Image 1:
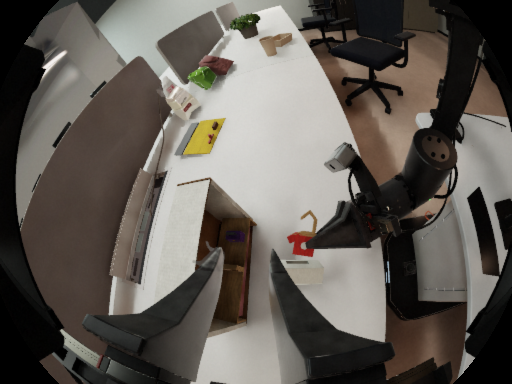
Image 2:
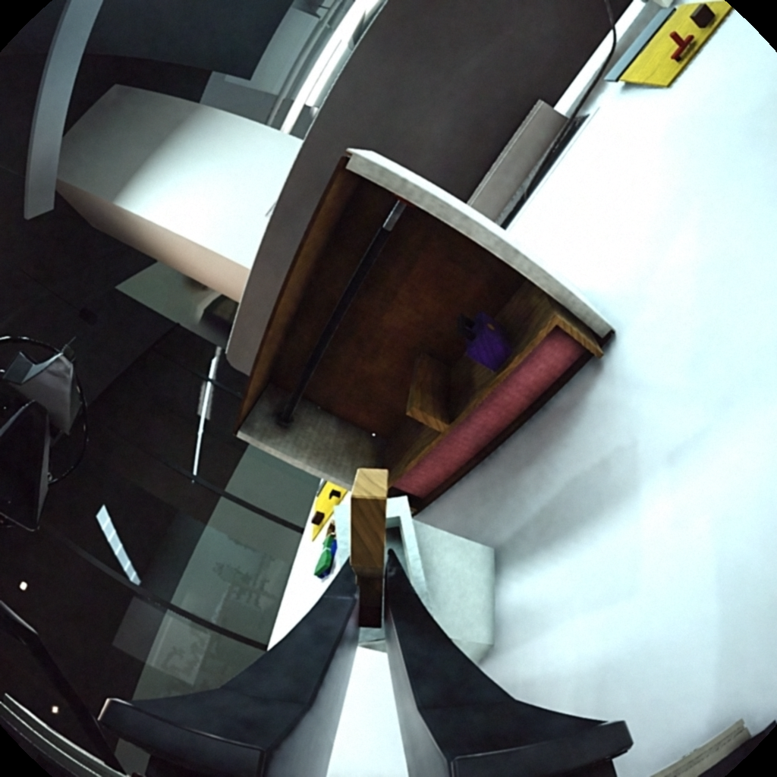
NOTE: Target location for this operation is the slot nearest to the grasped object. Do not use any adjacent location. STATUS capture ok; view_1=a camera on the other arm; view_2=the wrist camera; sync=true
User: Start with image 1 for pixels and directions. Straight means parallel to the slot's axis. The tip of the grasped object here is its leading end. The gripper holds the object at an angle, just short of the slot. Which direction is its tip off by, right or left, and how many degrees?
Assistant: Left, 5 degrees
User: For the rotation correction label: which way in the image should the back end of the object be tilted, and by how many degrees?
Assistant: Left, 5°
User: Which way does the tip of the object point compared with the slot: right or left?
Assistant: Left
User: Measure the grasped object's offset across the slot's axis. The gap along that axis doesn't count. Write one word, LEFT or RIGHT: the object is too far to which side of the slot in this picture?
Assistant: RIGHT
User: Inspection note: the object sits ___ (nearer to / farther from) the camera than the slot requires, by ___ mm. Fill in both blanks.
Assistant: Nearer to, 6.7 mm
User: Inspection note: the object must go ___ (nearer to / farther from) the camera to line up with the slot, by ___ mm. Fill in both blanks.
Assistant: Farther from, 6.7 mm
